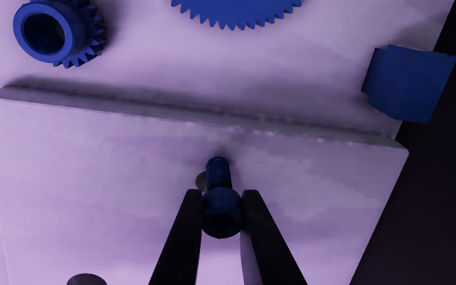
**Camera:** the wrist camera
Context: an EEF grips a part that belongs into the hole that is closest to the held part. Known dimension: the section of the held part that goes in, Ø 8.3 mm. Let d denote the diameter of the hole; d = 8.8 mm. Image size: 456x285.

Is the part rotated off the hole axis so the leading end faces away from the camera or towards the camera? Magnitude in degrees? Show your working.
If it were straight, the part would be seen about 29° from end-on
It's seen about 34° from end-on
Its back end leans 34 - 29 = 5° away from the camera, so its leading end points towards the camera
=> Towards, 5 degrees
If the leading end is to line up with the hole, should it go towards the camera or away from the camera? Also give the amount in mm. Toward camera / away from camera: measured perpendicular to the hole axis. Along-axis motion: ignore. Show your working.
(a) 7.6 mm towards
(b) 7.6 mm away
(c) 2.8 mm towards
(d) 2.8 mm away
Leading end at (217, 165), hole at (207, 181)
Gap along the axis ≈ 1.7 mm
Pushed straight in, it lands at (217, 163)
Its miss has a component of 17.9 px towards the camera
Scale that way ≈ 2.35 px/mm
Offset = 17.9 / 2.35 = 7.6 mm
=> b
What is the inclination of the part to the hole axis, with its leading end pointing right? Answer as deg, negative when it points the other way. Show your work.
Leading end at (217, 165)
20 mm back along its center line: (220, 202)
If it were straight, that would be at (221, 198)
The difference has a component of 1.1 px left
At about 3.34 px/mm, that's 1.1 / 3.34 = 0.3 mm
Its back end leans asin(0.3 / 20) = 1° that way, so its leading end points right
=> 1
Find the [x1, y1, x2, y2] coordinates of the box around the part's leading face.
[205, 155, 228, 174]
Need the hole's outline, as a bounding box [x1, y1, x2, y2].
[195, 171, 219, 192]
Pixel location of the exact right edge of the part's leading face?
(229, 164)
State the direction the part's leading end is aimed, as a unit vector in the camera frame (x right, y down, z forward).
[-0.08, -0.49, 0.87]
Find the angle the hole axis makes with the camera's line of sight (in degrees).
32 degrees
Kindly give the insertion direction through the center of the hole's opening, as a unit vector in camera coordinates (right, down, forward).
[-0.09, -0.42, 0.90]
